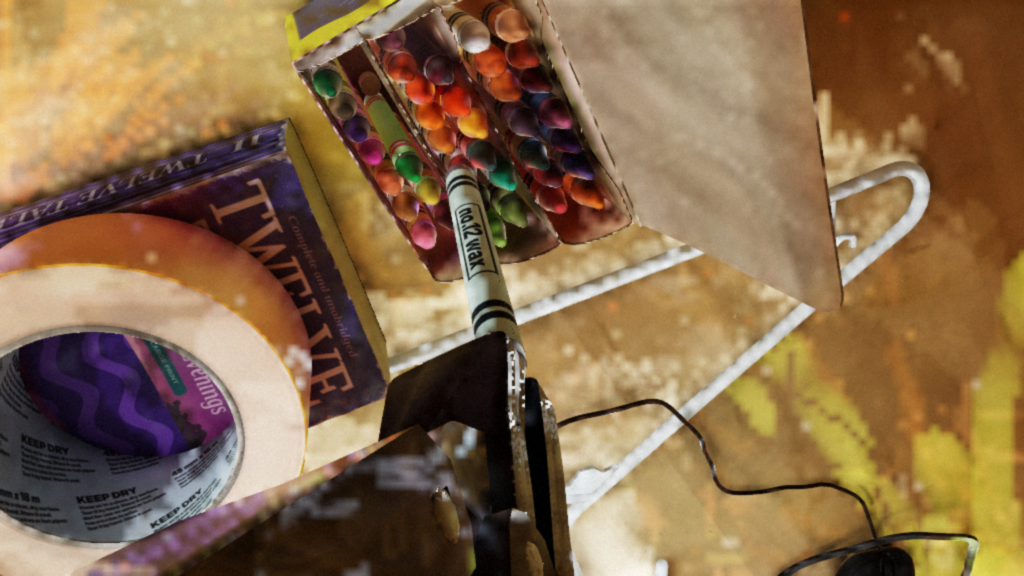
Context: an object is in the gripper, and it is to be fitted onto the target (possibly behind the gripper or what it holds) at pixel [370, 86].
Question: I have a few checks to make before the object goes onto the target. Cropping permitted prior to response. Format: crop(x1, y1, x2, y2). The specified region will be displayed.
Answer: crop(350, 20, 580, 250)
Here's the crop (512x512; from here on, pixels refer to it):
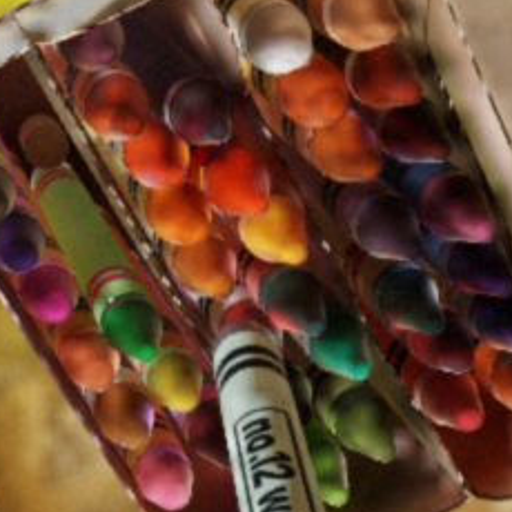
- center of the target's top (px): [46, 147]
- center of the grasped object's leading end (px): [244, 349]
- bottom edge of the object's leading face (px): [245, 380]
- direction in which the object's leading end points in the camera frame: [-0.15, -0.51, 0.84]
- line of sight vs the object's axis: 23 degrees
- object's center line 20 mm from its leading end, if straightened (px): [287, 410]
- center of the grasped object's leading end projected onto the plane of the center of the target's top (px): [111, 159]
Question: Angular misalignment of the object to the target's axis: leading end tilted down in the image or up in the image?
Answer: up
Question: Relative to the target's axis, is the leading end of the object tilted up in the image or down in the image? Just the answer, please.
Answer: up
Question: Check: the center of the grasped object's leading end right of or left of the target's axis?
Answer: right
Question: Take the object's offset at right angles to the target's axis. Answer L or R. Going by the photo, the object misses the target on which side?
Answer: R
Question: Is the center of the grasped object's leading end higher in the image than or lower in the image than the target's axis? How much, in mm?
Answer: 2.7 mm lower
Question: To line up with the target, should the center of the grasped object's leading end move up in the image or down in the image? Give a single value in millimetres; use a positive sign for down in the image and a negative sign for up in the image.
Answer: -2.7
